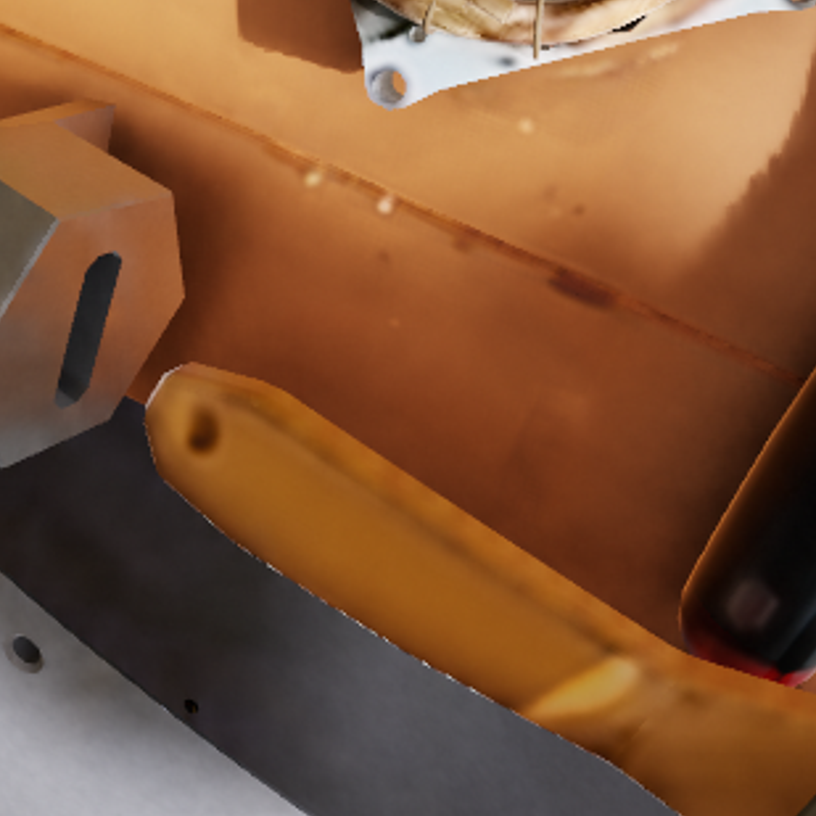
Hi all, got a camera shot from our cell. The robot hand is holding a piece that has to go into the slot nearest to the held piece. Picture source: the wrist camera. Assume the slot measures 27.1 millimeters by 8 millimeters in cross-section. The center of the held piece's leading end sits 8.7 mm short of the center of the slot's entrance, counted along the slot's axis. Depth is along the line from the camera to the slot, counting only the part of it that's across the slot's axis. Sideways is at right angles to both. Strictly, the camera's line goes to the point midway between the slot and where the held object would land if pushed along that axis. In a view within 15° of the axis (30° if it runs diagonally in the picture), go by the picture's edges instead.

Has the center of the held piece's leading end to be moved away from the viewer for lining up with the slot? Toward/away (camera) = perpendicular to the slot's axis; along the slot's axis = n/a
no
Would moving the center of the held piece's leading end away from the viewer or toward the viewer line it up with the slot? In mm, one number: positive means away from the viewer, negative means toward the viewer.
-13
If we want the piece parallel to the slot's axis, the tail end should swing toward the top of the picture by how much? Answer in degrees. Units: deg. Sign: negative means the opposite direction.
+1
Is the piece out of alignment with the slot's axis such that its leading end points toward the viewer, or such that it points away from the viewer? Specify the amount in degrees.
0 deg
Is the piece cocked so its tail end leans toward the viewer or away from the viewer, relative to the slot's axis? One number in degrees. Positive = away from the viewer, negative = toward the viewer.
0
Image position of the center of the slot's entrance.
(86, 332)
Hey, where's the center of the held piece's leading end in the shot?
(153, 395)
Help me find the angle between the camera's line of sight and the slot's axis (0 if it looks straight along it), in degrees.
59
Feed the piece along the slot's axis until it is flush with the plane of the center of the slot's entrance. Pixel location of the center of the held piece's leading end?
(113, 367)
